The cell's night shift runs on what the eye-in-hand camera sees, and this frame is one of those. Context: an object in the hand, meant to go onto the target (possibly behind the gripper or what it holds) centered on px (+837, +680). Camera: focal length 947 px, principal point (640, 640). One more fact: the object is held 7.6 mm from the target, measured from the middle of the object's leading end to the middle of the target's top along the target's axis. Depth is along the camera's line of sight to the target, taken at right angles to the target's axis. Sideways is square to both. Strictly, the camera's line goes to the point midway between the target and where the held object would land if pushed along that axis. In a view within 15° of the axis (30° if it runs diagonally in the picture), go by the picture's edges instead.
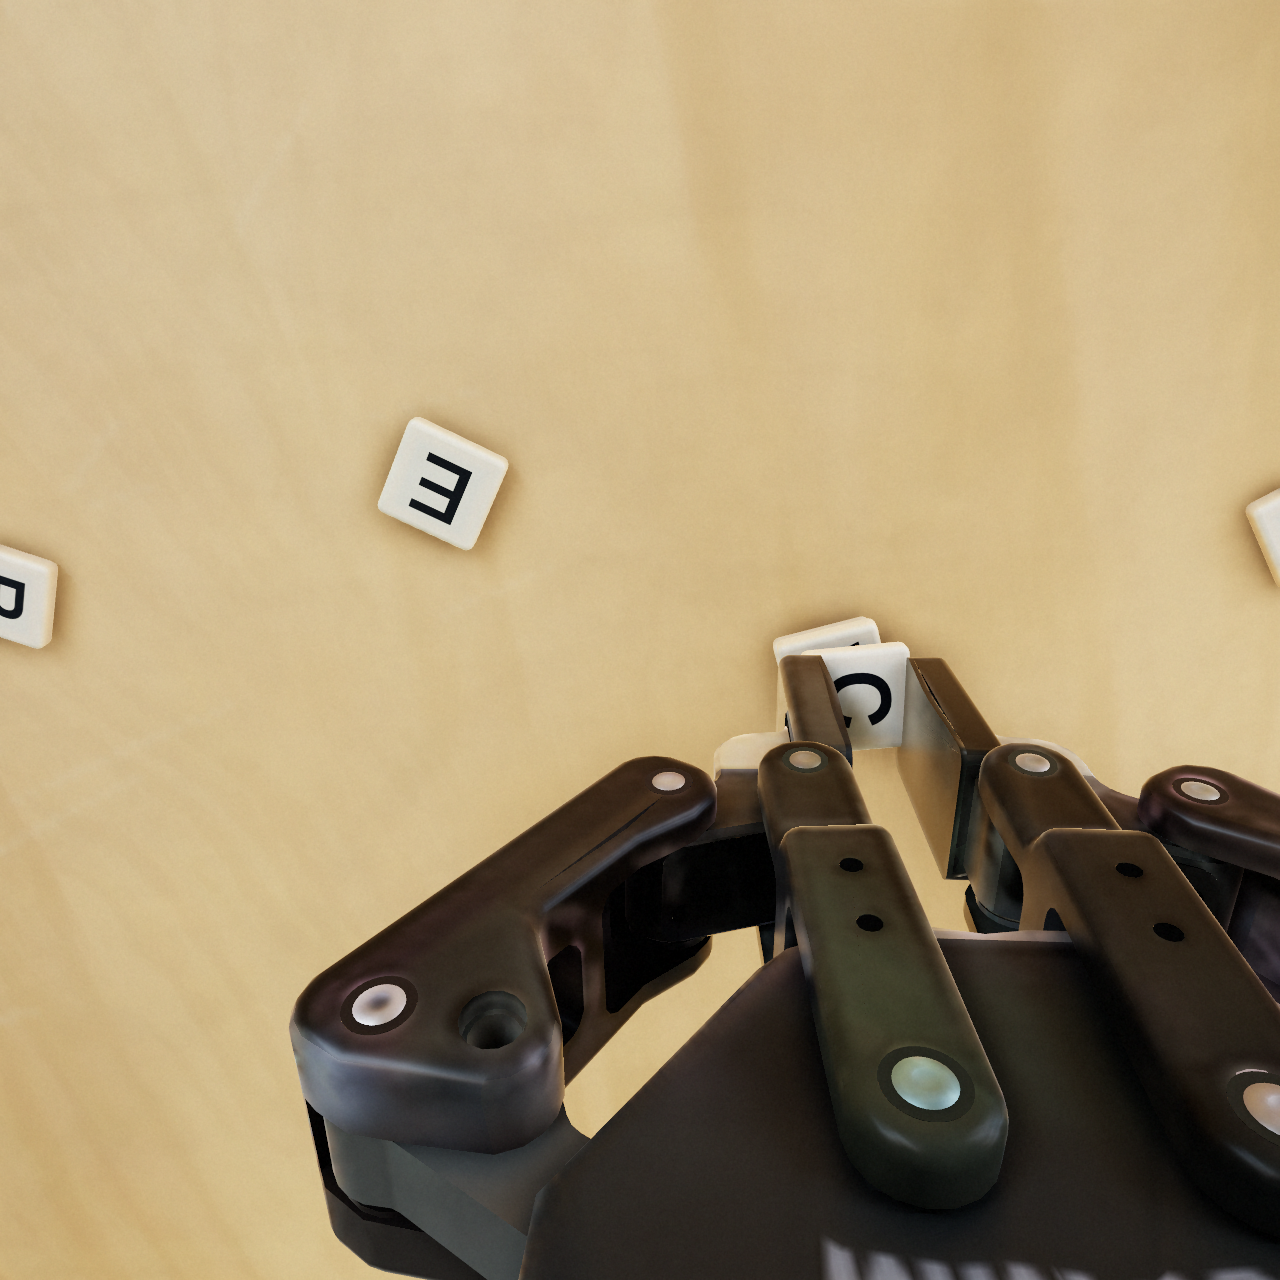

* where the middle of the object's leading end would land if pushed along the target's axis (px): (848, 675)
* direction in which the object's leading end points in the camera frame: [0.05, -0.26, 0.96]
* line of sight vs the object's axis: 21°
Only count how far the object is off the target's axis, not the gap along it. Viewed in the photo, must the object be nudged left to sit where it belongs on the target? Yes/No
Yes
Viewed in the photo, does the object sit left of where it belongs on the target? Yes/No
No
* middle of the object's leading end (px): (854, 694)
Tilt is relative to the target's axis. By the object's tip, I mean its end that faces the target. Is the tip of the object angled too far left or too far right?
Too far left
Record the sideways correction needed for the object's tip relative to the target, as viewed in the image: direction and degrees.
Right, 3°
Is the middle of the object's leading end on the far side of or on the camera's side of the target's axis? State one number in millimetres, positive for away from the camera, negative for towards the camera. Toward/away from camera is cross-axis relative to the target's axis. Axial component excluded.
-0.3
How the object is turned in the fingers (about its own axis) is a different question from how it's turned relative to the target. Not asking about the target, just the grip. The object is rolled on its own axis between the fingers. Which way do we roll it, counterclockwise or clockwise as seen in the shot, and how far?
Clockwise, 6°
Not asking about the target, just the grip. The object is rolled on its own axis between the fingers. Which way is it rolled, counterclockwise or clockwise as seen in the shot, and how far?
Counterclockwise, 6°
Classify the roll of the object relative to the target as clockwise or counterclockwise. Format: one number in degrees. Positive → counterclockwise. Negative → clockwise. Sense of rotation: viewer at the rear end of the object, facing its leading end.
-10
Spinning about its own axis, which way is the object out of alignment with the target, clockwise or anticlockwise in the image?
It's out clockwise.
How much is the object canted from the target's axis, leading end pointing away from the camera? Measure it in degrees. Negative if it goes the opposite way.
9
